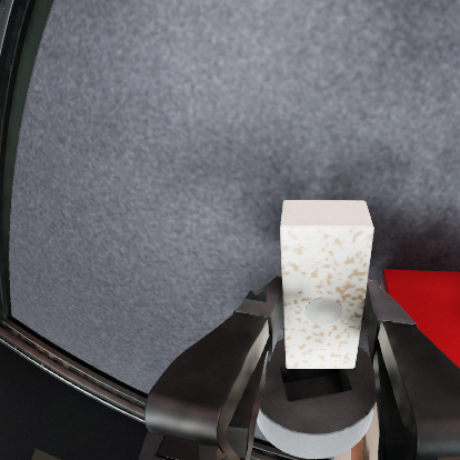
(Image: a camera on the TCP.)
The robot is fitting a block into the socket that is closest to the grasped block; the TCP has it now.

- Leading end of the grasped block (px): [320, 352]
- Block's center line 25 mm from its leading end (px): [321, 314]
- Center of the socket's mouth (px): [315, 378]
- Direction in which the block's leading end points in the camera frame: [-0.01, 0.86, 0.51]
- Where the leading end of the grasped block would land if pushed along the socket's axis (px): [318, 382]
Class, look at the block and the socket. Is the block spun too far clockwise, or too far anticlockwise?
clockwise
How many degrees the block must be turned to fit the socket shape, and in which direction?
12° counterclockwise
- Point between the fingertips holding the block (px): [324, 277]
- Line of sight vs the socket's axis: 36°
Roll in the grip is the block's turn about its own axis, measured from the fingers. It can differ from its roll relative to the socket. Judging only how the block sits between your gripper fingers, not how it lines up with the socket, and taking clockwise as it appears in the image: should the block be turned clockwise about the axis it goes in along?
Yes
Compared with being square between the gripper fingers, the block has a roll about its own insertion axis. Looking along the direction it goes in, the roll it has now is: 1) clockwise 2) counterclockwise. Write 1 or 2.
2
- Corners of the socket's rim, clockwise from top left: [279, 366], [340, 356], [352, 389], [287, 401]
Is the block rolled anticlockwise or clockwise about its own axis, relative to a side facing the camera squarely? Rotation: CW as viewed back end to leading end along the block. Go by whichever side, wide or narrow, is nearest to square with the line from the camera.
Anticlockwise
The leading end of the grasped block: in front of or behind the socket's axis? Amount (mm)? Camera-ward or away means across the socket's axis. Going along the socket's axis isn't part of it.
In front, 2.8 mm
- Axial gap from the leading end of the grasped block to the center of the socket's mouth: 24.8 mm
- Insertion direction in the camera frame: [-0.02, 0.86, 0.52]
